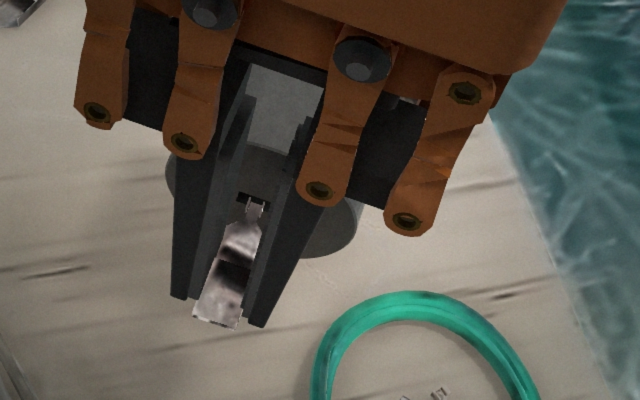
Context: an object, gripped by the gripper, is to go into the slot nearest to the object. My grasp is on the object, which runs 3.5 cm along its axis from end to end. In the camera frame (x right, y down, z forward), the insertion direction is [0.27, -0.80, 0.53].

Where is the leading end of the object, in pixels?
(256,201)
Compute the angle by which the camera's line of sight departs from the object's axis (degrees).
73
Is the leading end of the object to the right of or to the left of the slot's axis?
Left
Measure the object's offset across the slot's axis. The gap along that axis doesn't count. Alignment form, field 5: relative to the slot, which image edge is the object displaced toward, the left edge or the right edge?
Left edge
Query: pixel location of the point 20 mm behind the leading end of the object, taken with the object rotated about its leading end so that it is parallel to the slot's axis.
(233,263)
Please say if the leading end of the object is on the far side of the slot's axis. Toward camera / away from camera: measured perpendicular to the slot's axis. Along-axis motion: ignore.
No
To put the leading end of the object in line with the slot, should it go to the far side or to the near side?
Far side
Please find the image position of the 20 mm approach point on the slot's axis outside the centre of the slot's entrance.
(236,264)
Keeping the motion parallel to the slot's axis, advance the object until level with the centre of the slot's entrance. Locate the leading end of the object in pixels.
(259,195)
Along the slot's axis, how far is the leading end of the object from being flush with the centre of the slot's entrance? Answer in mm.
2 mm
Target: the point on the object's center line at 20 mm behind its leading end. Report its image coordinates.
(232,269)
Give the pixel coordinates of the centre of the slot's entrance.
(259,203)
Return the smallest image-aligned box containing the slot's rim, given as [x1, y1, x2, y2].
[235, 190, 283, 216]
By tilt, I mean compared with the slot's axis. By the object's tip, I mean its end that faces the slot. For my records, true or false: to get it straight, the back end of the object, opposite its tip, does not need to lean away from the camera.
True
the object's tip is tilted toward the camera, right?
yes
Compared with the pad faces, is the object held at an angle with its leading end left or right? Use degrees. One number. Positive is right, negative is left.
-1
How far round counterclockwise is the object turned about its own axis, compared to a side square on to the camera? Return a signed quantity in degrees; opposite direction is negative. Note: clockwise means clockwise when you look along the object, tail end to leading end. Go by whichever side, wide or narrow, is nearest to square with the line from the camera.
3
